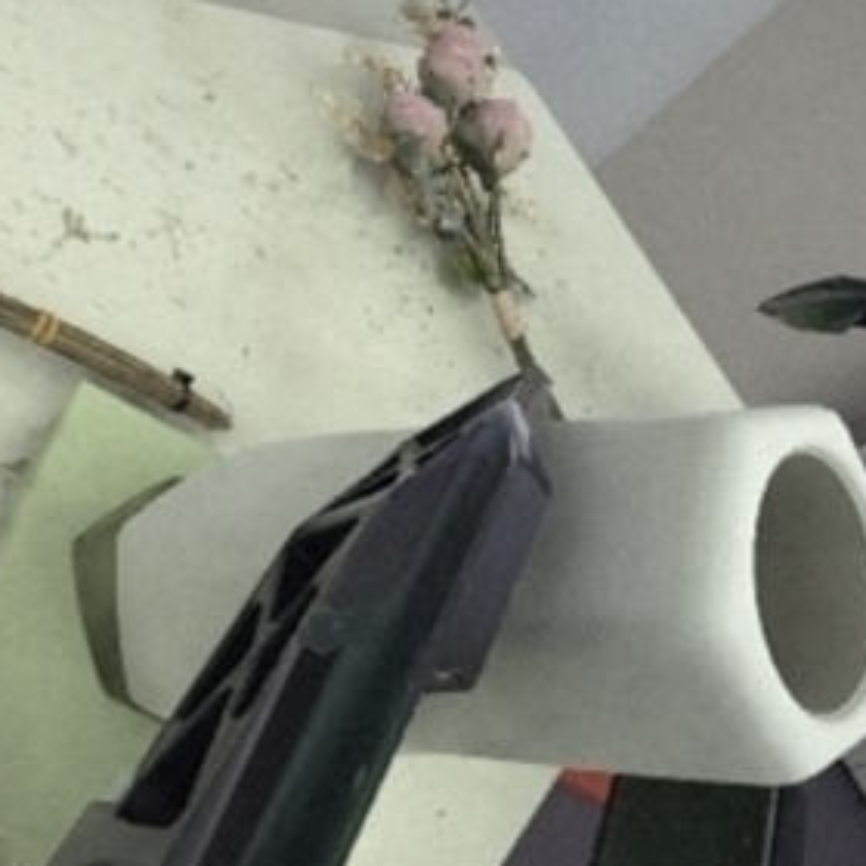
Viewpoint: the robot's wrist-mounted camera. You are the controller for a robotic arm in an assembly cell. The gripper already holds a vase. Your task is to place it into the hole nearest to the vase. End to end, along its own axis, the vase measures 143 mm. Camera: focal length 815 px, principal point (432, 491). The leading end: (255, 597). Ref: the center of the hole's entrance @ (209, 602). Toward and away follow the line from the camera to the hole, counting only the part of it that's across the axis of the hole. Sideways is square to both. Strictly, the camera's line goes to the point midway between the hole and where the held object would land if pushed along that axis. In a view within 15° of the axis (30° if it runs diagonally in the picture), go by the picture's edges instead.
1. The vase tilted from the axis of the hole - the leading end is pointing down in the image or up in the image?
Up
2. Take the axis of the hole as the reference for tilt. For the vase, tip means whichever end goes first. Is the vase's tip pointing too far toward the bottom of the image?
No
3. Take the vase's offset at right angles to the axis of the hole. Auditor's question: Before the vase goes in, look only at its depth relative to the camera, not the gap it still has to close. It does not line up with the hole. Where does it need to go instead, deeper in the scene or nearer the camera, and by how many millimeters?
Deeper in the scene, 3.0 mm
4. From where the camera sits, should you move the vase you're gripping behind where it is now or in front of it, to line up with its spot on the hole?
Behind
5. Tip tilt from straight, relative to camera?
17° away from the camera.
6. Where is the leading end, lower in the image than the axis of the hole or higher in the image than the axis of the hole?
Lower
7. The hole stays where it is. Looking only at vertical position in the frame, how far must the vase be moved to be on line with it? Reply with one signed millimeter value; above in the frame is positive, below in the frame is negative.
+6.0 mm
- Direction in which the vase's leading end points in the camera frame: [-0.62, 0.11, 0.77]
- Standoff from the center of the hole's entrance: 19.8 mm
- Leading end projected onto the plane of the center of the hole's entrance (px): (215, 626)
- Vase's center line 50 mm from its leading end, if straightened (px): (381, 508)
